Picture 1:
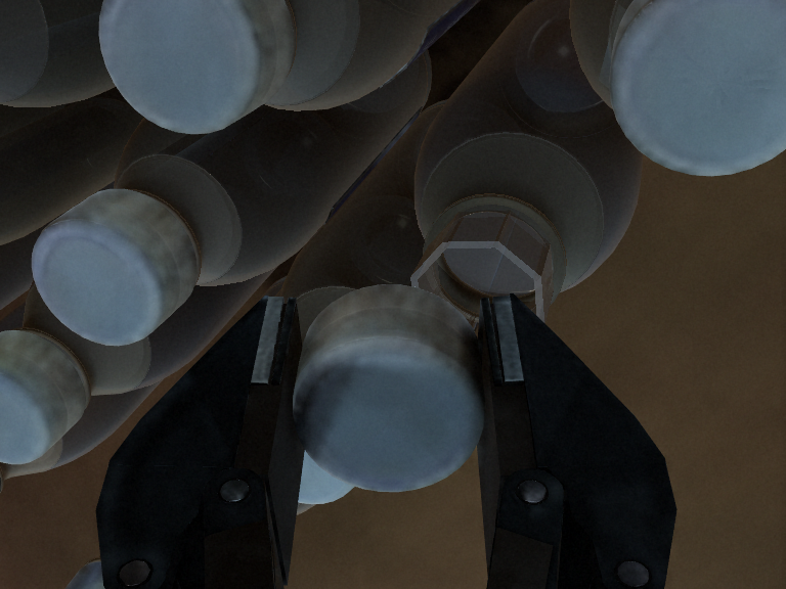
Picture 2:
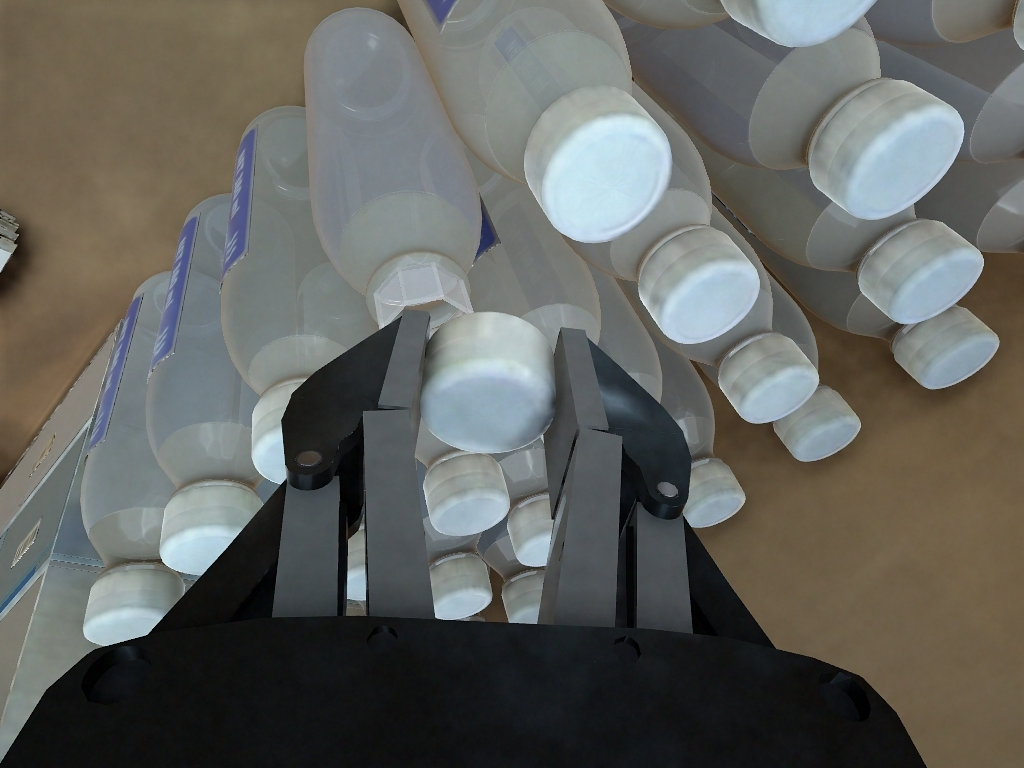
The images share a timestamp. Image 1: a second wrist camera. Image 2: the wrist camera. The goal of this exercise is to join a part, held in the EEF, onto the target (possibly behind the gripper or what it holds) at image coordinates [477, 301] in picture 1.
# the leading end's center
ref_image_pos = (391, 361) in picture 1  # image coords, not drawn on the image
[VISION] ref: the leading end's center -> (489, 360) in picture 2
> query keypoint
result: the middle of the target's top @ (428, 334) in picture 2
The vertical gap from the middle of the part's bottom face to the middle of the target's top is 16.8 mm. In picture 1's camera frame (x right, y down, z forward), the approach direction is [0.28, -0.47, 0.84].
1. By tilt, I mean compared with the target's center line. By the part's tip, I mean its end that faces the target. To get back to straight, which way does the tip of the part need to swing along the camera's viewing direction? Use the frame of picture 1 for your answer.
Toward the camera
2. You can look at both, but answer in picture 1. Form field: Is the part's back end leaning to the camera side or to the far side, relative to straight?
The back end leans 6° to the camera side.
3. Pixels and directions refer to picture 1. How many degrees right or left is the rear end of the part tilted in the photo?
14° right.
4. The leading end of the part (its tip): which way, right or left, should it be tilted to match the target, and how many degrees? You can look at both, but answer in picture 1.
Right, 14°
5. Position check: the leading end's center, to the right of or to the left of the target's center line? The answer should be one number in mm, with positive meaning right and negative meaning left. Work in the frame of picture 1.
-10
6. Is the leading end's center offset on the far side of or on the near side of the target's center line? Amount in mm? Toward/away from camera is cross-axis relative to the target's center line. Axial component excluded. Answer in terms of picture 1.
9 mm to the far side
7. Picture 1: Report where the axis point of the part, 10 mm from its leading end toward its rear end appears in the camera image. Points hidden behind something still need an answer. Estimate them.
(389, 394)
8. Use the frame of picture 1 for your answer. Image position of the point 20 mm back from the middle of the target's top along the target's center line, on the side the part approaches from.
(454, 357)
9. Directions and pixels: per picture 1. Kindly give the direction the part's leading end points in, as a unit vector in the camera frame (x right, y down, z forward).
[0.03, -0.48, 0.88]
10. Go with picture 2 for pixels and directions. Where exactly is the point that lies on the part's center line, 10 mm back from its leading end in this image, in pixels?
(488, 390)
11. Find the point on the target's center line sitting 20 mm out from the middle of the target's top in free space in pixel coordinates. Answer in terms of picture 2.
(441, 388)
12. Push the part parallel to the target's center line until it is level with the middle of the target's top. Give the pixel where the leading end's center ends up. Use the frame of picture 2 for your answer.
(474, 317)
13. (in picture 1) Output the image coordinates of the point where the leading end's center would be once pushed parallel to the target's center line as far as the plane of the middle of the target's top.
(415, 315)
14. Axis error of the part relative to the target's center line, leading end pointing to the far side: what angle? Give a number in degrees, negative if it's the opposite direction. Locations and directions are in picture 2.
+4
